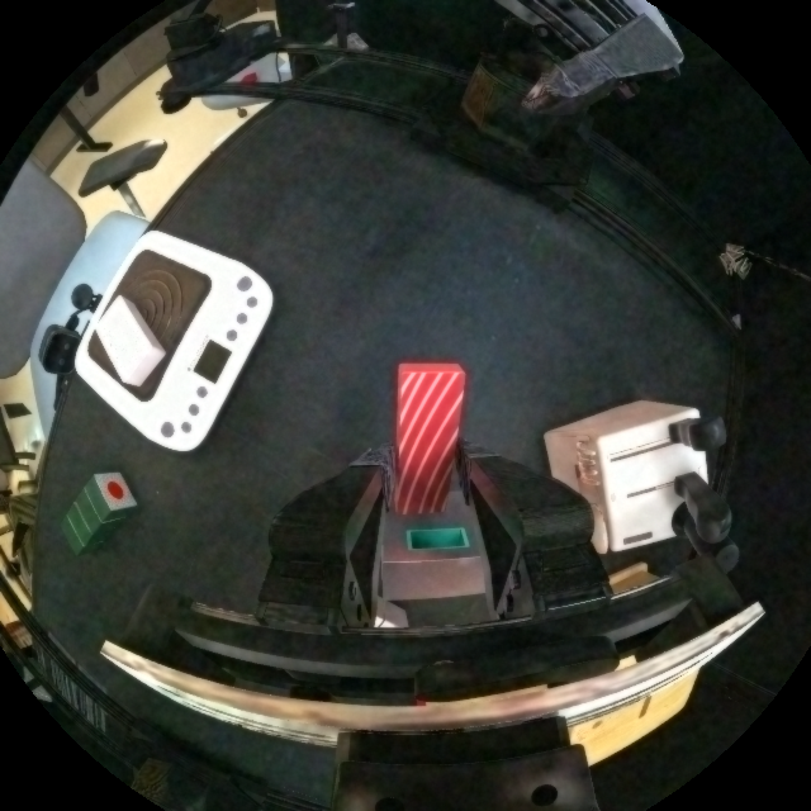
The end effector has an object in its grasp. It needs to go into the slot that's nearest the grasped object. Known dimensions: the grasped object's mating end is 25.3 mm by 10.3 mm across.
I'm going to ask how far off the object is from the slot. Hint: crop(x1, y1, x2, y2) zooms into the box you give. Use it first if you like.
crop(270, 370, 540, 640)
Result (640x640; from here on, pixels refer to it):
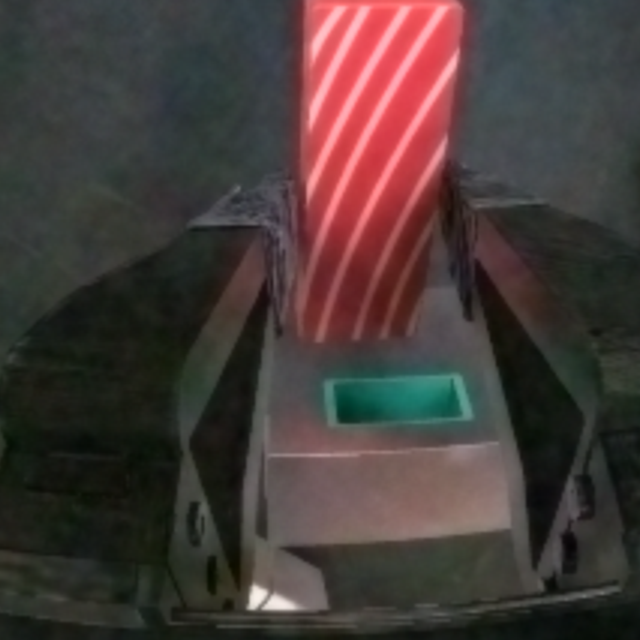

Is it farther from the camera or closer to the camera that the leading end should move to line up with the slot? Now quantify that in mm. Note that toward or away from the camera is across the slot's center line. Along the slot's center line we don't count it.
closer, 8.5 mm

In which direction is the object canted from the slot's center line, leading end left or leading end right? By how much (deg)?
0°

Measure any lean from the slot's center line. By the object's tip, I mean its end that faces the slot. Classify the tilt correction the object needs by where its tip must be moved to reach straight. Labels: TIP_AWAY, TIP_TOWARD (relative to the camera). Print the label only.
TIP_TOWARD

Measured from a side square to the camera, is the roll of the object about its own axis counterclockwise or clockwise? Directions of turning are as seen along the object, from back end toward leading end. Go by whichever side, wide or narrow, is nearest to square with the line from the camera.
counterclockwise

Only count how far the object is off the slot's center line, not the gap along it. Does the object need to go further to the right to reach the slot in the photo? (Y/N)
Y

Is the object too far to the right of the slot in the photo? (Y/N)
N

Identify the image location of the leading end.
(355, 324)

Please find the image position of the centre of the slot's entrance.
(397, 400)

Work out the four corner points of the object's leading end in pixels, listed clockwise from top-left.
(295, 311), (408, 304), (417, 337), (299, 344)

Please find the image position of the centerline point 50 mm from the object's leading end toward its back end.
(373, 125)

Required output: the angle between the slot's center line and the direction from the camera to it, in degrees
43°

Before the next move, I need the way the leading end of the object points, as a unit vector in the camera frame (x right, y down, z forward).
[-0.04, 0.89, 0.46]

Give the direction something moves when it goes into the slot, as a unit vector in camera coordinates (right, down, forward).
[-0.04, 0.91, 0.41]

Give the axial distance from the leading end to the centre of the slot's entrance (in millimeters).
13.7 mm

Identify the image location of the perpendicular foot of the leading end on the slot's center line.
(404, 356)

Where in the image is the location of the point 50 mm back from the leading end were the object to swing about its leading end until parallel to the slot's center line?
(373, 119)

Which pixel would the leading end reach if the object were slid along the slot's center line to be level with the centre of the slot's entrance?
(351, 368)
